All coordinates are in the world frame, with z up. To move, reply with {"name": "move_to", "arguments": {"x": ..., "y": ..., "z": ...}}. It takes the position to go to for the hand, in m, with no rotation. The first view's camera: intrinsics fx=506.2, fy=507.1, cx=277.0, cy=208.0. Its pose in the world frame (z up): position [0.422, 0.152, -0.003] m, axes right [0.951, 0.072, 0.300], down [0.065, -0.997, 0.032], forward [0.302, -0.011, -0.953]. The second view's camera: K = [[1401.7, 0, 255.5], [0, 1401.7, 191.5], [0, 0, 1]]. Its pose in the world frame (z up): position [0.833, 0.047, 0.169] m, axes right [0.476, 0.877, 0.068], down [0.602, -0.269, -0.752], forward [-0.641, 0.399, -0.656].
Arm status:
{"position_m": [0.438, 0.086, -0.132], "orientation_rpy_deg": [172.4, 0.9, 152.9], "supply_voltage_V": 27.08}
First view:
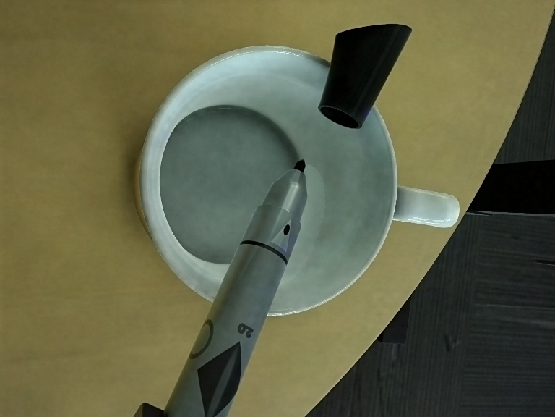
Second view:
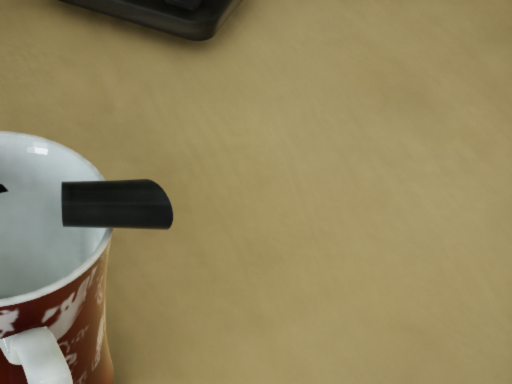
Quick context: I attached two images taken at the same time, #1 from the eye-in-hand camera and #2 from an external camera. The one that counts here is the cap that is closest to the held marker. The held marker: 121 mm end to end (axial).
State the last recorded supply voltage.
27.08 V
